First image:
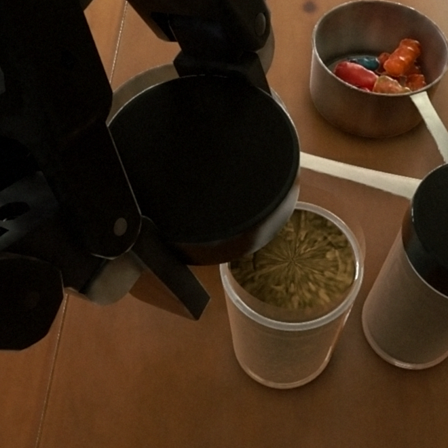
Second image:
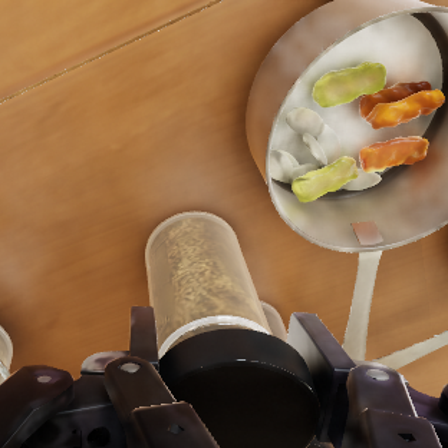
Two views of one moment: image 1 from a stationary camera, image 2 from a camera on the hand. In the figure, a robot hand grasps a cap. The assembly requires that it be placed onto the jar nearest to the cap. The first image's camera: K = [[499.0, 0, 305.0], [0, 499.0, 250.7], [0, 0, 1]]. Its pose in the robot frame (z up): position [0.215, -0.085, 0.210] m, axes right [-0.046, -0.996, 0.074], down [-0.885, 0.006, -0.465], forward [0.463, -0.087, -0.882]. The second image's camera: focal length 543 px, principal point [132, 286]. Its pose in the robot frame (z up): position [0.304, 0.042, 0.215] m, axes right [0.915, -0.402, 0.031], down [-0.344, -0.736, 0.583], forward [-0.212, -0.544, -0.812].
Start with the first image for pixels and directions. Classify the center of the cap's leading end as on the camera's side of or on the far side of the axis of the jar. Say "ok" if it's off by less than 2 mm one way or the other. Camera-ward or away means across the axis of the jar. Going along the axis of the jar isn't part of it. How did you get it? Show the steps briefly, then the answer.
The first image: leading end at [207, 181], jar at [292, 259]
The second image: leading end at [228, 390], jar at [217, 367]
Let g be the gap along the axis, d the offset away from the first image's camera, and s the offset to the right in the first image
s ≈ -22.0 mm
In the first image it looks 16.4 mm out along the axis: 0.45 g + 0.88 d + 0.15 s = 16.4
In the second image it looks 6.7 mm out along the axis: 0.71 g - 0.13 d + 0.69 s = 6.7
Solving: g = 31.9 mm, d = 6.1 mm
So: Far side
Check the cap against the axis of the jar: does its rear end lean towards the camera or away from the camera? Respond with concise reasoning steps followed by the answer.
If it were straight, the cap would be seen about 36° from end-on
It's seen about 33° from end-on
Its rear end leans 36 - 33 = 3° towards the camera, so its leading end points away from the camera
So: Towards
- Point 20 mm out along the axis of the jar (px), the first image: [296, 225]
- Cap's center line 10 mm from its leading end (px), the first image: [200, 157]
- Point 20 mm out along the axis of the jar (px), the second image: [227, 411]
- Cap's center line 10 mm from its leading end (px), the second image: [232, 417]
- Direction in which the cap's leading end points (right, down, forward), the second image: [0.04, -0.56, 0.82]
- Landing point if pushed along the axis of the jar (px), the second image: [211, 317]
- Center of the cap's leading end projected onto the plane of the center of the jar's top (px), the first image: [218, 244]
